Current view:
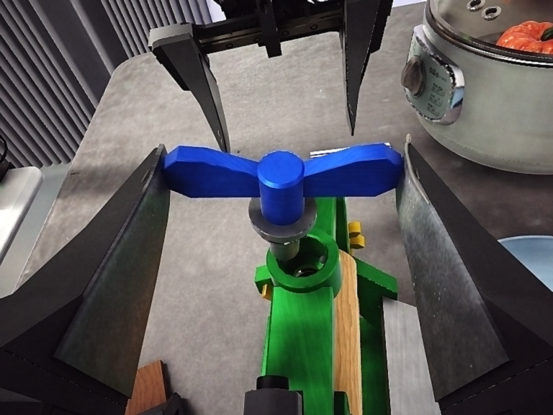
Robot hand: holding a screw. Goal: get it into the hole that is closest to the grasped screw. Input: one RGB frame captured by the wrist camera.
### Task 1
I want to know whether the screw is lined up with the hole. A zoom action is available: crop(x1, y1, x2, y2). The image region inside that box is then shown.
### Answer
crop(220, 170, 360, 310)
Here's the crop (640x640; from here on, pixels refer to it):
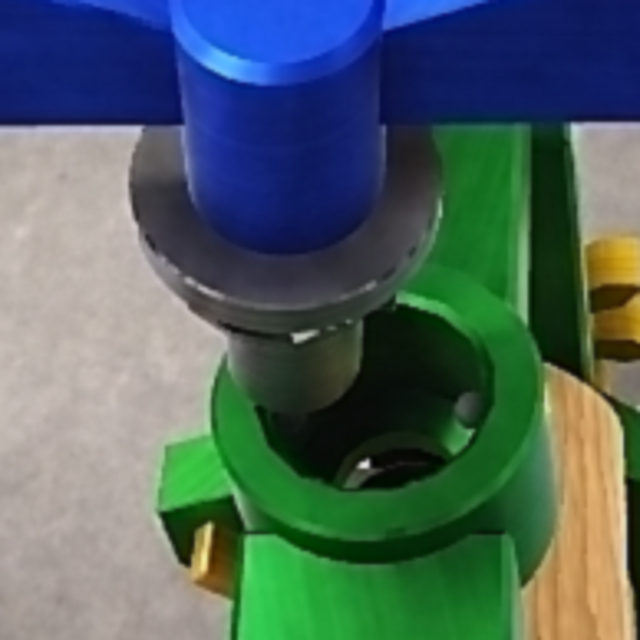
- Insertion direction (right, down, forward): [0.18, 0.65, 0.74]
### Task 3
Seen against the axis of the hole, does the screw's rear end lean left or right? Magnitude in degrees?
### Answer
Right, 7°
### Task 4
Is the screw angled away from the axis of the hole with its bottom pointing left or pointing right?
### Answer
Left
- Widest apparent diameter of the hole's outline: 227 px
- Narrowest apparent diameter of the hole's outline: 186 px
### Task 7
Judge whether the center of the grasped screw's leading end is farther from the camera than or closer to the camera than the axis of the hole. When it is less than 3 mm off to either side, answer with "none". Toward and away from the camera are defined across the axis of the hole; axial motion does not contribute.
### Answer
Farther
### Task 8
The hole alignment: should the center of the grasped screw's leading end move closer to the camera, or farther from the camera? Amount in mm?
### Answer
Closer, 4.0 mm
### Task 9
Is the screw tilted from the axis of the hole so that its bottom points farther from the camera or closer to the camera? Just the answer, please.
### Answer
Farther
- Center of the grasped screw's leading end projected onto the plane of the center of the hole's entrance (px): x=296, y=369
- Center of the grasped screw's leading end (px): x=294, y=361
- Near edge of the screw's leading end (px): x=307, y=420
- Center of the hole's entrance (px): x=373, y=387
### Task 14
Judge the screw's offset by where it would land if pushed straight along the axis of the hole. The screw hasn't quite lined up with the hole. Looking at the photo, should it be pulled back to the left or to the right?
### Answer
It should be pulled back to the right.
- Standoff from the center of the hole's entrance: 1.3 mm
